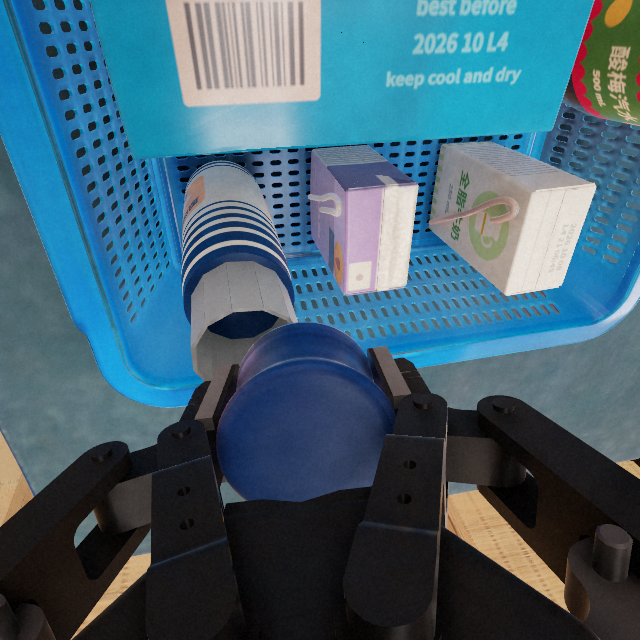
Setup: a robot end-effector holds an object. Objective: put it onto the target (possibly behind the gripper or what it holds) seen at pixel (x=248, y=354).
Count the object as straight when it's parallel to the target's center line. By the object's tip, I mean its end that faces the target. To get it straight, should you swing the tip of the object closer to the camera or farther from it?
closer
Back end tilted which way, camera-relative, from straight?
Toward the camera.
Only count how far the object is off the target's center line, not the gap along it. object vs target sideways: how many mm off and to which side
16.9 mm, right
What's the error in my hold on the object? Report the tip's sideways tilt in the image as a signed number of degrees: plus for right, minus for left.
7.5°
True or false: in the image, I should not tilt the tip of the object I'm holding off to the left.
False
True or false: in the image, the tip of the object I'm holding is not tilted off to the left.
True
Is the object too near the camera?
No
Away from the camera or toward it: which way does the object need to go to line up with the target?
toward
